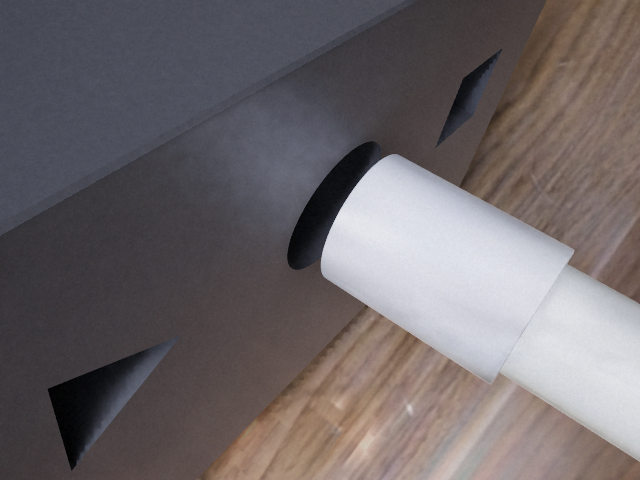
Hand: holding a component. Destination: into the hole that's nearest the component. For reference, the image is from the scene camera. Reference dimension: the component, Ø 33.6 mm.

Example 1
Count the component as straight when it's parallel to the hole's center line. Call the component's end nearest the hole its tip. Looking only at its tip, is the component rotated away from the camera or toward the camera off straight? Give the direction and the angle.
Away from the camera, 2°
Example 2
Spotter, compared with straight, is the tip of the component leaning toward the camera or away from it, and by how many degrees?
Away from the camera, 2°
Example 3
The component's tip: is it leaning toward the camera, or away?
away
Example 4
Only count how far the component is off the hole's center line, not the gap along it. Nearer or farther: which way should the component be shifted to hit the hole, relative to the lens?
Nearer
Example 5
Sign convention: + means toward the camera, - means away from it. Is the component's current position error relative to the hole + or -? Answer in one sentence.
The error is -.
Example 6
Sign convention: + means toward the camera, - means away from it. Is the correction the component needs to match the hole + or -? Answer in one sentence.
The correction is +.
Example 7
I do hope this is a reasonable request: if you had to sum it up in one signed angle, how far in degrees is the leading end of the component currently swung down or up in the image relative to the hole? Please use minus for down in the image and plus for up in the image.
-3°
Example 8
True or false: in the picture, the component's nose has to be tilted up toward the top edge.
True
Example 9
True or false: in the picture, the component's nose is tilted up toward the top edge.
False
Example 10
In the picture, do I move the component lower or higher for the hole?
Move it lower in the picture.
